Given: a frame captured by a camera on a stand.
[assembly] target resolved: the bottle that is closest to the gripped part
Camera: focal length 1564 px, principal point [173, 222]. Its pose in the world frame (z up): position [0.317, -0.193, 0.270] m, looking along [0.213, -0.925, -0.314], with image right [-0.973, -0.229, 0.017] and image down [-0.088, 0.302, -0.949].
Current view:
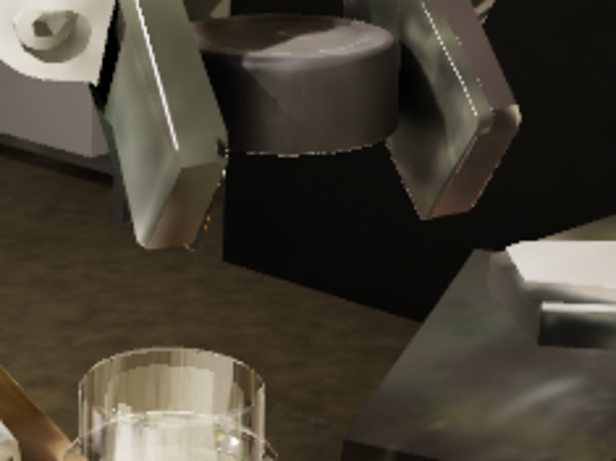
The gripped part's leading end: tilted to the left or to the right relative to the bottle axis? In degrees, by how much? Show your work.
Leading end at [280, 123]
10 mm back along its center line: [281, 47]
If it were straight, that would be at [283, 47]
The difference has a component of 1.6 px to the left
At about 7.84 px/mm, that's 1.6 / 7.84 = 0.2 mm
Its back end leans asin(0.2 / 10) = 1° that way, so its leading end points to the right
Answer: Right, 1°

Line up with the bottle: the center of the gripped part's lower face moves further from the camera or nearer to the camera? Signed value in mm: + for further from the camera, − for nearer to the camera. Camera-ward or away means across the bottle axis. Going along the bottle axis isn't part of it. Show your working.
Leading end at [280, 123], bottle at [172, 381]
Gap along the axis ≈ 32.7 mm
Pushed straight on, it lands at [271, 355]
Its miss has a component of 29.0 px further from the camera
Scale that way ≈ 3.0 px/mm
Offset = 29.0 / 3.0 = 9.7 mm
Answer: -9.7

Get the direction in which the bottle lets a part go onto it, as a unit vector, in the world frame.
[0.00, 0.00, -1.00]

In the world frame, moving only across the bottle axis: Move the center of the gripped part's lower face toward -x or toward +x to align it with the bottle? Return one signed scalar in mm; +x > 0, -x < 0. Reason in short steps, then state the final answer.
Move to the right ≈ -13.1 mm, along [-0.98, -0.19, 0.00]
Move further from the camera ≈ -9.7 mm, along [0.19, -0.98, 0.00]
x: -13.1 × -0.98 + -9.7 × 0.19 = 11.0 mm
Answer: +11.0

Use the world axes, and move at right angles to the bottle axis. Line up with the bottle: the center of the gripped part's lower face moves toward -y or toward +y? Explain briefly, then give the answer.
Move to the right ≈ -13.1 mm, along [-0.98, -0.19, 0.00]
Move further from the camera ≈ -9.7 mm, along [0.19, -0.98, 0.00]
y: -13.1 × -0.19 + -9.7 × -0.98 = 12.0 mm
Answer: +y

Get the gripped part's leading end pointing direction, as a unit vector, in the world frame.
[-0.02, -0.01, -1.00]

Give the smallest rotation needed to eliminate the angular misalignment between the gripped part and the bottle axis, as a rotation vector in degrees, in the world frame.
[1, -1, 0]

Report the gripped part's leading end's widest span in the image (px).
233 px

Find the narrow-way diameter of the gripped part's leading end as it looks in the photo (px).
61 px

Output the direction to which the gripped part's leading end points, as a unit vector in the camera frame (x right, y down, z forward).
[0.00, 0.95, 0.32]

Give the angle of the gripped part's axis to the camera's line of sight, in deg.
75°

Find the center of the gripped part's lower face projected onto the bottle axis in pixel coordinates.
[176, 139]
